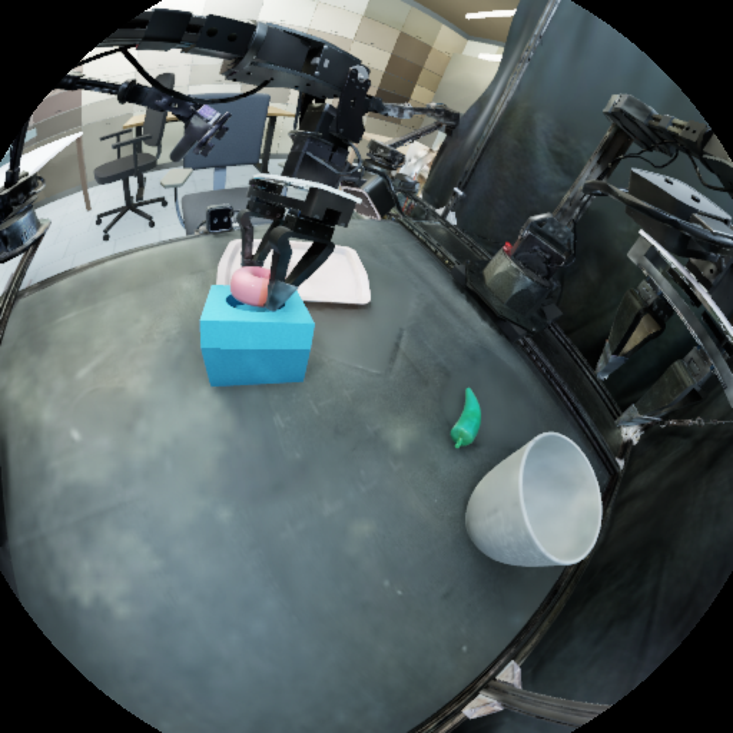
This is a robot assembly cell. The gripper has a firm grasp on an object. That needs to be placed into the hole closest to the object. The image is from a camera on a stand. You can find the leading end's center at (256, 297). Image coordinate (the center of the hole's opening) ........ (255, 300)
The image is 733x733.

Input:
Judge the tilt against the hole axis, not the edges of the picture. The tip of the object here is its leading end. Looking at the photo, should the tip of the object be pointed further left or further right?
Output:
It should be pointed further right.
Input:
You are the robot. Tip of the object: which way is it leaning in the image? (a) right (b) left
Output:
b
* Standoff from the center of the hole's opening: 3.0 mm
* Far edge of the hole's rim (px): (256, 291)
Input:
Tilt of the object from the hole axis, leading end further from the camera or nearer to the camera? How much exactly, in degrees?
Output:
Further, 3°
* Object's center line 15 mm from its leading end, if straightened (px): (258, 283)
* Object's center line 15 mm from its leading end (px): (259, 284)
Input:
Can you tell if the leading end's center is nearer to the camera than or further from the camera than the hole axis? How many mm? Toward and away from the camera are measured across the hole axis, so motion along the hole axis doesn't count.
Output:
Hard to tell from this view: somewhere between 5.0 mm nearer and 14.0 mm further. A closer look or another angle would help.
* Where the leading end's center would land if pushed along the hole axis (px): (256, 300)
